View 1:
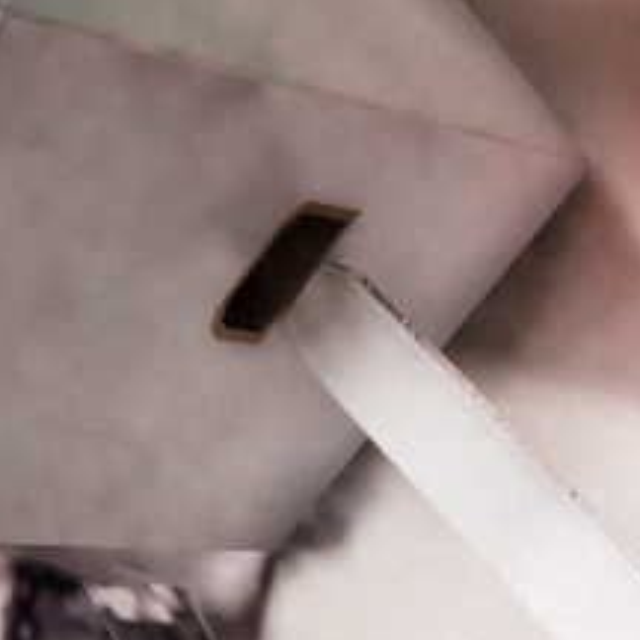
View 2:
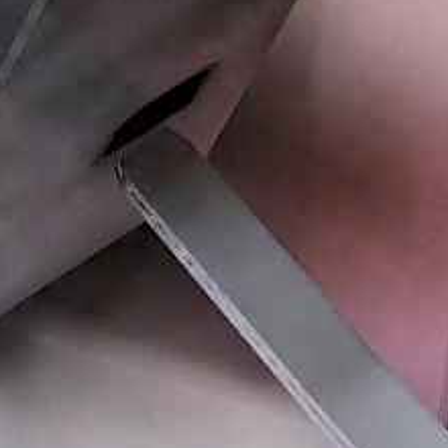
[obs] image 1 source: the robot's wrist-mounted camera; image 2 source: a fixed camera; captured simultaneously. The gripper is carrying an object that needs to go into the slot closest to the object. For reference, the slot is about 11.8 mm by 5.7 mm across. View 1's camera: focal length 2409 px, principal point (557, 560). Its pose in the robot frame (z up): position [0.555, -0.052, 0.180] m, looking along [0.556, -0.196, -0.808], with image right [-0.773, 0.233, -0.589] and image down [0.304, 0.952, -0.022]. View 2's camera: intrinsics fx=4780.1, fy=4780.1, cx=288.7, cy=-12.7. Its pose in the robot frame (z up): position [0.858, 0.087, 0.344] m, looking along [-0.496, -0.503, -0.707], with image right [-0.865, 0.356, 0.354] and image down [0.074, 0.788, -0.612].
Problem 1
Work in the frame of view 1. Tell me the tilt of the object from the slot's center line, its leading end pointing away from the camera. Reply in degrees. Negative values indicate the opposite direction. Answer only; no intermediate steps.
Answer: -5

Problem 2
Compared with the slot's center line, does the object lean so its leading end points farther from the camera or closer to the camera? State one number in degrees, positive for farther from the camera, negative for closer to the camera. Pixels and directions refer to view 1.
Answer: -5

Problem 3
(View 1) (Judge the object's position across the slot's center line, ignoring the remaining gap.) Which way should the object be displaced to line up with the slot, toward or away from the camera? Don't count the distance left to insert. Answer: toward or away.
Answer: toward

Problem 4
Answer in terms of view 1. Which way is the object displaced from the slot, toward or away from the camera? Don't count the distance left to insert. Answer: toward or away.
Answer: away

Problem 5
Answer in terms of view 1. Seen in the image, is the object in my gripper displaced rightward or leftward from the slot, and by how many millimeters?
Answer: Rightward, 1.0 mm

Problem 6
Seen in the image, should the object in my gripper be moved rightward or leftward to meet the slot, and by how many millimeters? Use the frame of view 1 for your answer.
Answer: Leftward, 1.0 mm

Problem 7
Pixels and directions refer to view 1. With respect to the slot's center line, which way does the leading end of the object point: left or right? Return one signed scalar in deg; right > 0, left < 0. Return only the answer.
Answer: -8

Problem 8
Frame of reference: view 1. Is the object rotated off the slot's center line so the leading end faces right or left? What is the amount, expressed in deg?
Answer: left, 8°
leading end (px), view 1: (307, 293)
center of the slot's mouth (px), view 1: (278, 273)
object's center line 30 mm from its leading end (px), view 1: (562, 562)
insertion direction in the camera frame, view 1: [-0.53, -0.74, 0.41]
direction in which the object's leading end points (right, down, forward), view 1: [-0.65, -0.69, 0.31]
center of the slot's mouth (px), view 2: (156, 111)
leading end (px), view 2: (139, 145)
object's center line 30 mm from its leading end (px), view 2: (373, 407)
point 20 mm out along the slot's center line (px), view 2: (317, 276)
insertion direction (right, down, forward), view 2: [-0.68, -0.69, 0.25]
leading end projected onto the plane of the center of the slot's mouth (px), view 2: (135, 141)
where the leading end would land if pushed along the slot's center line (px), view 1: (303, 288)

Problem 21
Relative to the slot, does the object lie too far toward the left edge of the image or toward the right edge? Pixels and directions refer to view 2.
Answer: It lies too far toward the left edge.

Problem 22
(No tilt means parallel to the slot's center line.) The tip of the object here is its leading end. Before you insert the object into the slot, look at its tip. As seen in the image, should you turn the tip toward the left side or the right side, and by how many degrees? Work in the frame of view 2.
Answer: The left side, 2 degrees

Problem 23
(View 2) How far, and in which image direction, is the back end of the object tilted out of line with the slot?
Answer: 2° to the left
